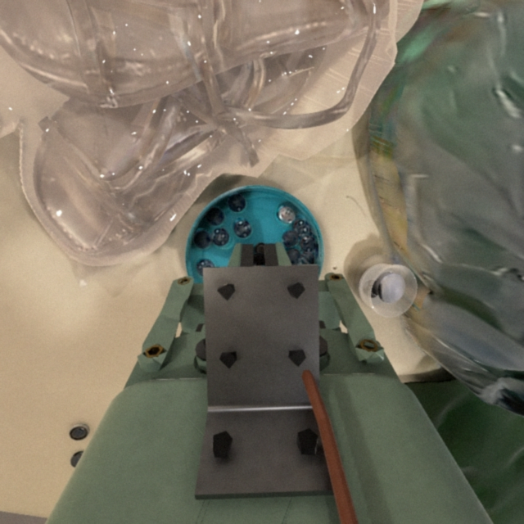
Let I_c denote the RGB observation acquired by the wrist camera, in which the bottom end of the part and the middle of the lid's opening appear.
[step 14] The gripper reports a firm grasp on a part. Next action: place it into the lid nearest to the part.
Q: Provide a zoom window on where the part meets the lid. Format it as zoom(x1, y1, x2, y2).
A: zoom(100, 160, 330, 390)
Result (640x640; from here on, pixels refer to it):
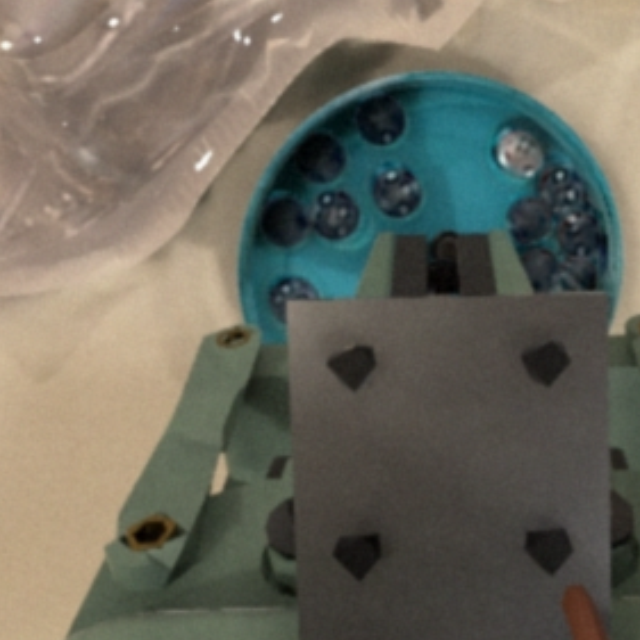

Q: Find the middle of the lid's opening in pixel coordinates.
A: (441, 274)

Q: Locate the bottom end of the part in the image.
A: (443, 279)

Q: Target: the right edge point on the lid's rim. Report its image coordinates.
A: (618, 267)

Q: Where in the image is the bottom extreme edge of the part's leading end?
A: (442, 301)

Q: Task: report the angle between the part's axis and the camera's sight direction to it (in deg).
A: 32°

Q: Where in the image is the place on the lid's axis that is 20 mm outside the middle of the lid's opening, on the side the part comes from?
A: (459, 288)

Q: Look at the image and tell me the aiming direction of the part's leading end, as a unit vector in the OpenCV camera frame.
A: [-0.03, -0.54, 0.84]

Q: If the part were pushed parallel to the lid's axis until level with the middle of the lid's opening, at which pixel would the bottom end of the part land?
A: (438, 275)

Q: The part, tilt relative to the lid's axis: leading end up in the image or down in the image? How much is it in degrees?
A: Can't tell exactly from this view: somewhere between 46° up and 7° up. I'd look again from closer, or from another side.

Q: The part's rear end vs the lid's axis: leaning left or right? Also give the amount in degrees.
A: Unclear from this view: probably between 21° left and 18° right. A closer look or another angle would help.

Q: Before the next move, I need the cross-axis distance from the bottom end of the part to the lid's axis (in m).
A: 0.0009 m
